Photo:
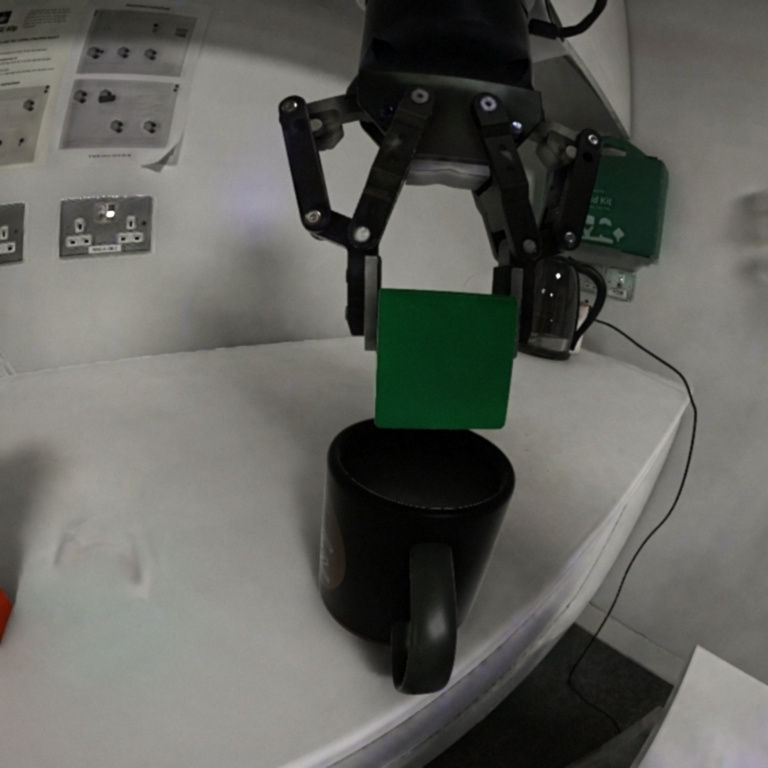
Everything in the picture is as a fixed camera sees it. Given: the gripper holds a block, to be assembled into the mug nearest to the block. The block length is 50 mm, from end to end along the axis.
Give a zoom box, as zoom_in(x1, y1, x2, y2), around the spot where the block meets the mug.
zoom_in(250, 220, 610, 580)
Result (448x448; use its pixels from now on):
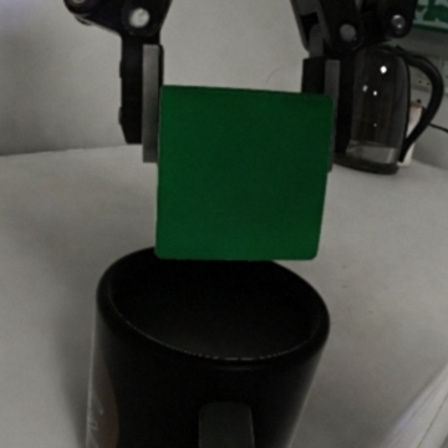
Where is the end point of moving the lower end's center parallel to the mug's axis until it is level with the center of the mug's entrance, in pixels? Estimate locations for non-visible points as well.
(216, 292)
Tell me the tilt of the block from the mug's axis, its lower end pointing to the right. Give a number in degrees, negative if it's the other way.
5.2
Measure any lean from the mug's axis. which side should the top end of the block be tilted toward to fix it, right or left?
right
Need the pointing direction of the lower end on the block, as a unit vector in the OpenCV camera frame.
[-0.04, 0.97, 0.25]
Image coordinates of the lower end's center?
(226, 235)
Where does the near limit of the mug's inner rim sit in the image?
(203, 355)
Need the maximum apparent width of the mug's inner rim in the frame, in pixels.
213
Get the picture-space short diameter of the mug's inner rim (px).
107
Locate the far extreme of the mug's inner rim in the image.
(224, 249)
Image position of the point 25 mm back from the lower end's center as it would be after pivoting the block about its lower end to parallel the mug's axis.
(238, 165)
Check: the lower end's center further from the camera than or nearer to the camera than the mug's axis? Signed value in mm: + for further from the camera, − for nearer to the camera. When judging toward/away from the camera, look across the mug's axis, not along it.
0
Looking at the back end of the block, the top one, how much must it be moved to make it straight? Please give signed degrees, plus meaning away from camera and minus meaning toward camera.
-4.3°
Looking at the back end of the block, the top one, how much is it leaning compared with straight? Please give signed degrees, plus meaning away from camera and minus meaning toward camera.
+4.3°
